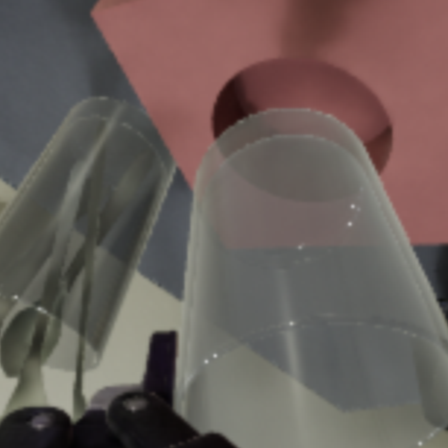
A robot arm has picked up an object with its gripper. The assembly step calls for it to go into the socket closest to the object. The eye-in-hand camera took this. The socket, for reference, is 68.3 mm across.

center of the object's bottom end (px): (280, 185)
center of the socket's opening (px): (298, 139)
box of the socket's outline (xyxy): [212, 57, 392, 201]
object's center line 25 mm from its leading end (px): (287, 229)
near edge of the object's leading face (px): (299, 106)
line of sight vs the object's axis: 37°
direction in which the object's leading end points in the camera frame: [-0.01, -0.76, 0.64]
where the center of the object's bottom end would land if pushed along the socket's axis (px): (292, 149)
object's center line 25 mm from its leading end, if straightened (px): (263, 237)
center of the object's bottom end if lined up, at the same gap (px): (286, 176)
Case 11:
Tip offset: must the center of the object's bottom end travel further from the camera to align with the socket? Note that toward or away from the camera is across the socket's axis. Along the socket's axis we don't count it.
no
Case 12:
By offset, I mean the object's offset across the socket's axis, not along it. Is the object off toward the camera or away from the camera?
away from the camera
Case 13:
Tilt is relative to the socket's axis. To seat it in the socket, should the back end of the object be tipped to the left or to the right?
left
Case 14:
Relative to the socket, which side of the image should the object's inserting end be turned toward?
Right
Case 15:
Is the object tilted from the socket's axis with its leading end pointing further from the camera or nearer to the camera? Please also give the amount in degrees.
15° further
